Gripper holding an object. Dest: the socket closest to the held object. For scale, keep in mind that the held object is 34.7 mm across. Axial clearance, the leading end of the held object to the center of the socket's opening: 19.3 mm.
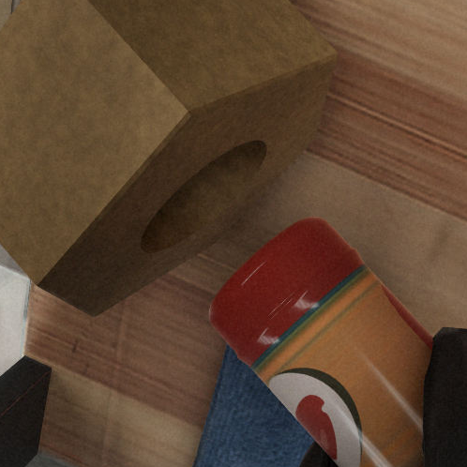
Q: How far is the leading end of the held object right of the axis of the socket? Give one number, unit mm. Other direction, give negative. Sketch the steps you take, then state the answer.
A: Leading end at [260, 261], socket at [206, 198]
Gap along the axis ≈ 19.3 mm
Pushed straight in, it lands at [202, 197]
Its miss has a component of 2.0 px left
Scale that way ≈ 4.49 px/mm
Offset = 2.0 / 4.49 = 0.4 mm
Final answer: -0.4
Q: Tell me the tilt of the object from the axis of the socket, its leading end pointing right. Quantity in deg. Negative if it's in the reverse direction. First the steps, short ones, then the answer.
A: Leading end at [260, 261]
50 mm back along its center line: [416, 433]
If it were straight, that would be at [415, 433]
The difference has a component of 1.1 px right
At about 4.68 px/mm, that's 1.1 / 4.68 = 0.2 mm
Its tail end leans asin(0.2 / 50) = 0° that way
Final answer: 0
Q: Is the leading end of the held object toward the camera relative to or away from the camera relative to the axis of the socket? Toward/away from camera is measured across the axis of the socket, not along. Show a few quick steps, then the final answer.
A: Leading end at [260, 261], socket at [206, 198]
Gap along the axis ≈ 19.3 mm
Pushed straight in, it lands at [202, 197]
Its miss has a component of 3.3 px toward the camera
Scale that way ≈ 1.26 px/mm
Offset = 3.3 / 1.26 = 2.6 mm
Final answer: Toward
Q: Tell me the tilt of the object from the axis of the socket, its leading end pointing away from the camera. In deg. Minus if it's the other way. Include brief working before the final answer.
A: If it were straight, the object would be seen about 82° from end-on
It's seen about 81° from end-on
Its tail end leans 82 - 81 = 1° toward the camera, so its leading end points away from the camera
Final answer: 1
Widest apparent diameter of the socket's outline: 163 px
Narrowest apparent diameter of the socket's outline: 45 px
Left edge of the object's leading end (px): [205, 310]
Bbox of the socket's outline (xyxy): [140, 140, 266, 253]
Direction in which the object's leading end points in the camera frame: [-0.67, -0.74, 0.07]
